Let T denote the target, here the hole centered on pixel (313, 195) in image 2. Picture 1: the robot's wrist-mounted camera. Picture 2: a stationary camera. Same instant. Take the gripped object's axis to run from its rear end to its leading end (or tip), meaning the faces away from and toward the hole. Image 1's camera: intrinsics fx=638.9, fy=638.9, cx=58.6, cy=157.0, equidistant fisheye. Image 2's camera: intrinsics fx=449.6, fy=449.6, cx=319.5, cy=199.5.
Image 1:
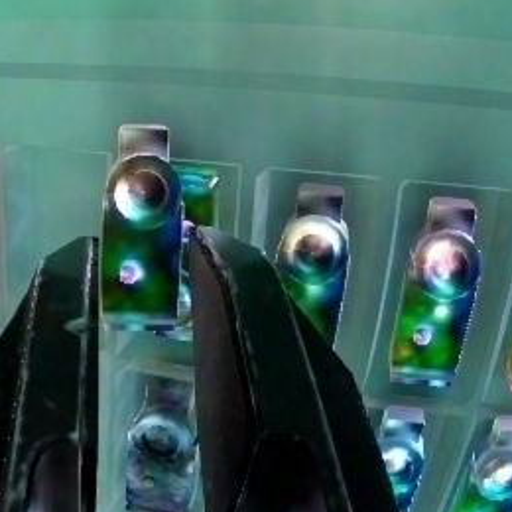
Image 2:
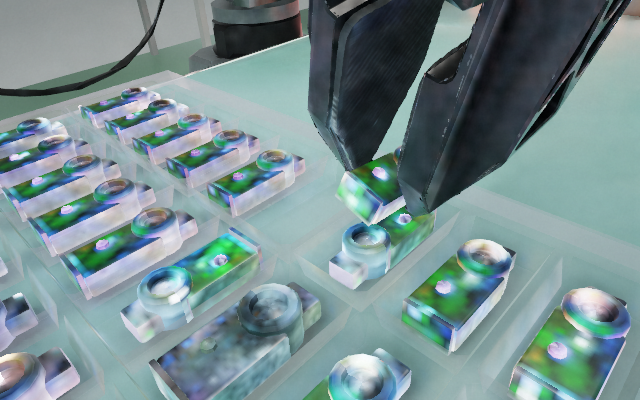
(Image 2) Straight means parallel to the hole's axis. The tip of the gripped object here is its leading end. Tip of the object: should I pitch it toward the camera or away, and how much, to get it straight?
Toward, 8°
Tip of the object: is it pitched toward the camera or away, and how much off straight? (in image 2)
Away, 8°
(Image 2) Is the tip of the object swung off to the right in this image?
No.
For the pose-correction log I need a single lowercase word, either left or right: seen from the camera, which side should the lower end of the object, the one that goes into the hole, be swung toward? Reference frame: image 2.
right
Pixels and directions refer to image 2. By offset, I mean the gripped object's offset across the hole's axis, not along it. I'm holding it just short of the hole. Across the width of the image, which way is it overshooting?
To the right.
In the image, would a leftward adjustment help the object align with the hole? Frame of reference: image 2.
Yes
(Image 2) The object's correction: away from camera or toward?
Away from the camera.
